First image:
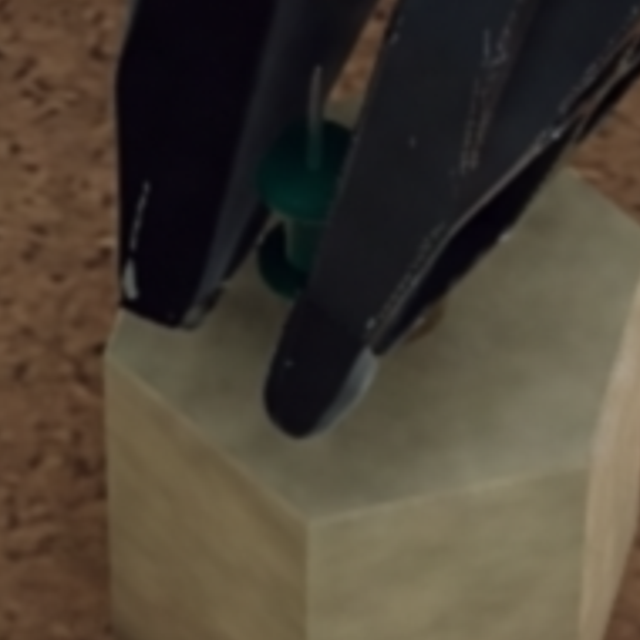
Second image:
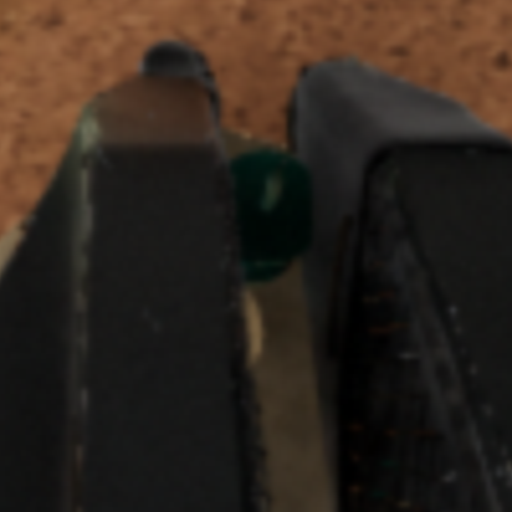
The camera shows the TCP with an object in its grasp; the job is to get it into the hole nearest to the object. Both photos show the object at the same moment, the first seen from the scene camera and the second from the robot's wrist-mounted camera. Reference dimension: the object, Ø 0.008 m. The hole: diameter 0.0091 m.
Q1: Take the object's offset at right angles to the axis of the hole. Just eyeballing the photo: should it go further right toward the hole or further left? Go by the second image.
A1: It should go further left.

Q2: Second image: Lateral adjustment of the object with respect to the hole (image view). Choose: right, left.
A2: Left

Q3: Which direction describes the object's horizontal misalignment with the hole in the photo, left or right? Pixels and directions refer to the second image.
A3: Right

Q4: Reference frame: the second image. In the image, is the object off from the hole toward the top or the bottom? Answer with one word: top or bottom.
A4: top

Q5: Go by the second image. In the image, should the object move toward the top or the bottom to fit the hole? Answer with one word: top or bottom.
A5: bottom

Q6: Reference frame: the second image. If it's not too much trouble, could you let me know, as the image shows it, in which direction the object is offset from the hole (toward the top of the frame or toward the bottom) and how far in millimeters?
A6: Toward the top of the frame, 5.7 mm

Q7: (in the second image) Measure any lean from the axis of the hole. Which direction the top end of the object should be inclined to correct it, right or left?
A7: It should be inclined to the right.
